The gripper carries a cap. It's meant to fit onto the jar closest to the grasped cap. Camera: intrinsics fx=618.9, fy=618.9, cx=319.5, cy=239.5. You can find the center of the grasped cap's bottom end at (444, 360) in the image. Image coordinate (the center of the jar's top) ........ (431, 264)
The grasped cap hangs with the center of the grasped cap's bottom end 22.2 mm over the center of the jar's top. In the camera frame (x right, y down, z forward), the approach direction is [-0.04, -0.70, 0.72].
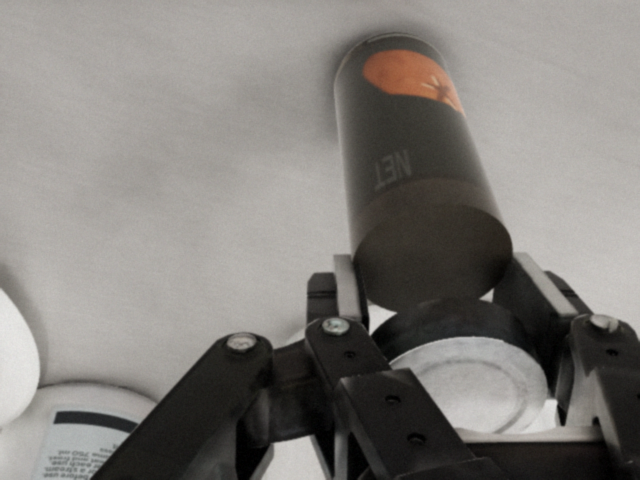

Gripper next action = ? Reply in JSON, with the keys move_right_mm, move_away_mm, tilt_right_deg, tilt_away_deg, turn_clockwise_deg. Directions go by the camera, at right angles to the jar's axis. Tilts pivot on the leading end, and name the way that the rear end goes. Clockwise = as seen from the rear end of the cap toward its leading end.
{"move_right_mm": 2.1, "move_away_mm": -9.7, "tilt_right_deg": -2, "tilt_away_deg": 7, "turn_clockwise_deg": 0}
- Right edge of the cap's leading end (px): (530, 342)
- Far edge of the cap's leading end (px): (456, 411)
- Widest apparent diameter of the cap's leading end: 173 px
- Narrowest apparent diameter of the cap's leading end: 114 px
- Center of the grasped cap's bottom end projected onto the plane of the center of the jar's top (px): (428, 290)
